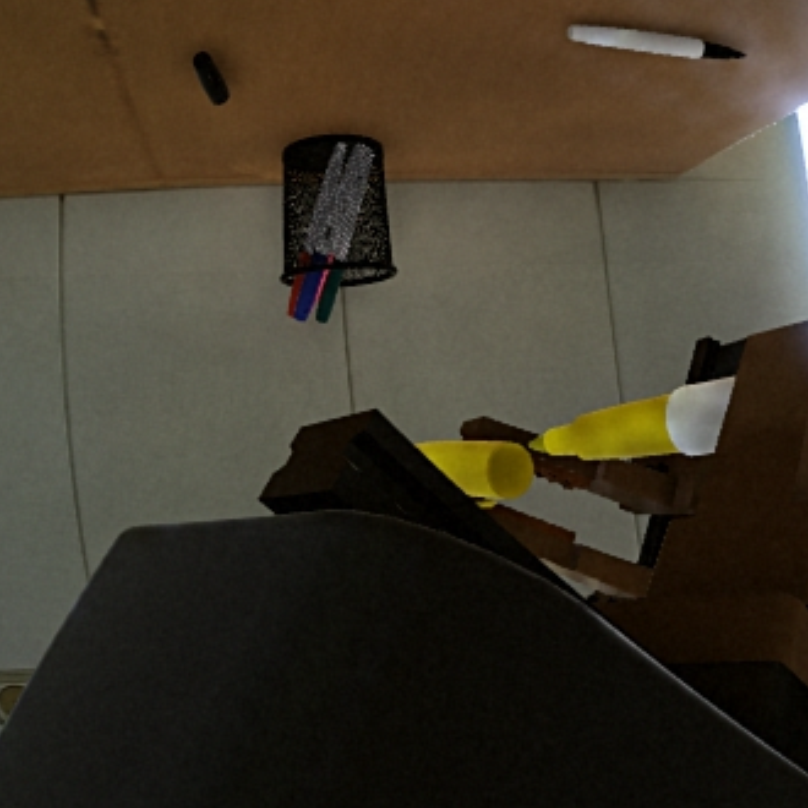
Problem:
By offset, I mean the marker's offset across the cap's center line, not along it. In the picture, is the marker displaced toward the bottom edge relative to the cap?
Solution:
No

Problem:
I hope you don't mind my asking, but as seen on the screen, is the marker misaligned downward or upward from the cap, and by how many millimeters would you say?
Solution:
Upward, 6 mm

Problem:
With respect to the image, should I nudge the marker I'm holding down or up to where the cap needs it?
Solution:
down

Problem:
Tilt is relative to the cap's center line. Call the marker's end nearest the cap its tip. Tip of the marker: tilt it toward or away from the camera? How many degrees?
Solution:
Away, 12.4°

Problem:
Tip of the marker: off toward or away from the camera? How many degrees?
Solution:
Toward, 12.4°

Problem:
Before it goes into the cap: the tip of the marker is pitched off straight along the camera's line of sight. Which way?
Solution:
Toward the lens

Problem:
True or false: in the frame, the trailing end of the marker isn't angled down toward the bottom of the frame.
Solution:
True

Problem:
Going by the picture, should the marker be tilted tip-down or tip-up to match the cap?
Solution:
tip-up

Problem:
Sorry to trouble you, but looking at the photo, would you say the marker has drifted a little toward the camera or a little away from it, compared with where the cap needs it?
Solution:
toward
